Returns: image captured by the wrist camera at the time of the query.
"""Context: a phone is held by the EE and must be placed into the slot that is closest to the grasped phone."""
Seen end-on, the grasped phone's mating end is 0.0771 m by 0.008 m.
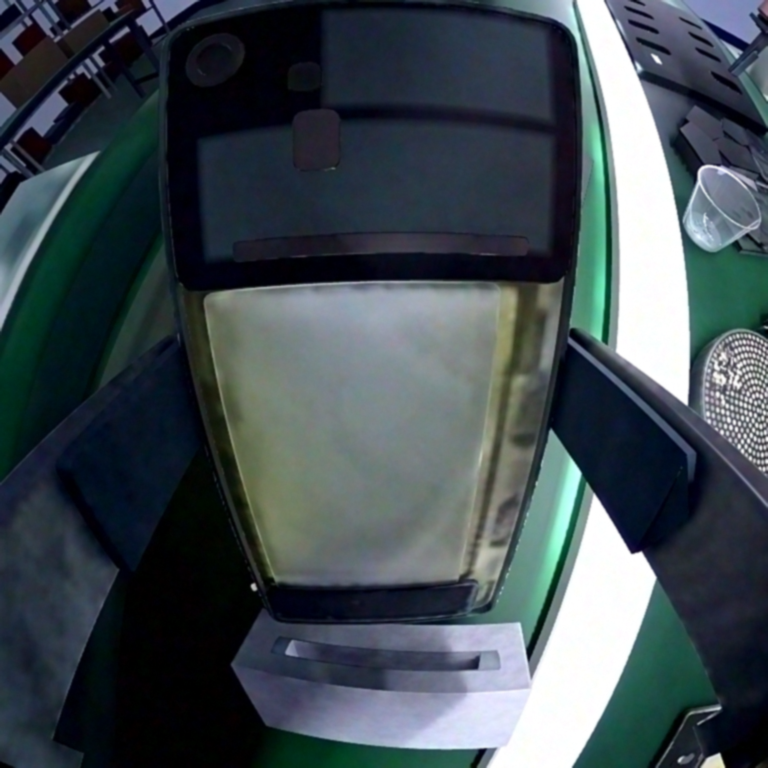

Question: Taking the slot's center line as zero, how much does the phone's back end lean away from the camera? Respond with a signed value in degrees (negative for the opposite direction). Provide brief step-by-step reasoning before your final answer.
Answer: If it were straight, the phone would be seen about 42° from end-on
It's seen about 29° from end-on
Its back end leans 42 - 29 = 13° closer to the camera, so its leading end points farther from the camera
Answer: -13
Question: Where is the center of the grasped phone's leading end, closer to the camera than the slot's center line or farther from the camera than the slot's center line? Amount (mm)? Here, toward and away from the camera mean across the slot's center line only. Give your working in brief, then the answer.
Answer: Leading end at (383, 615), slot at (382, 659)
Gap along the axis ≈ 26.7 mm
Pushed straight in, it lands at (386, 658)
Its miss has a component of 0.6 px farther from the camera
Scale that way ≈ 1.92 px/mm
Offset = 0.6 / 1.92 = 0.3 mm
Answer: farther, 0.3 mm
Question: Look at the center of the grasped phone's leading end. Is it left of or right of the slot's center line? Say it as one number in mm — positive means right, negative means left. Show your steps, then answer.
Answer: Leading end at (383, 615), slot at (382, 659)
Gap along the axis ≈ 26.7 mm
Pushed straight in, it lands at (386, 658)
Its miss has a component of 4.5 px right
Scale that way ≈ 2.59 px/mm
Offset = 4.5 / 2.59 = 1.7 mm
Answer: +1.7
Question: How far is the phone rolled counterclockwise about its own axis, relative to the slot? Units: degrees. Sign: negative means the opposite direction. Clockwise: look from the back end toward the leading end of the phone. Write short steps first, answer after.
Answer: Across its leading end, its midline runs from (277, 614) to (487, 605)
Matched to the slot, that would run from (281, 600) to (489, 620)
So it's rolled about 10° counterclockwise
Answer: +10
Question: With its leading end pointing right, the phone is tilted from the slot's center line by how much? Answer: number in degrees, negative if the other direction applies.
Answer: -1
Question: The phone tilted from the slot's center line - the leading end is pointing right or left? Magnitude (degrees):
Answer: left, 1°
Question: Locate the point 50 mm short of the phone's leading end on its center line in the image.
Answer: (380, 520)
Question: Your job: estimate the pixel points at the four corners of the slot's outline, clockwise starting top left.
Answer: (291, 639), (482, 652), (484, 669), (284, 654)
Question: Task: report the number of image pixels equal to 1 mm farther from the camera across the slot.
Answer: 1.9
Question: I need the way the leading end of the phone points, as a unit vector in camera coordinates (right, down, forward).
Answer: [0.01, 0.90, 0.43]
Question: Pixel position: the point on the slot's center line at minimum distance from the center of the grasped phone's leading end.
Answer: (378, 616)
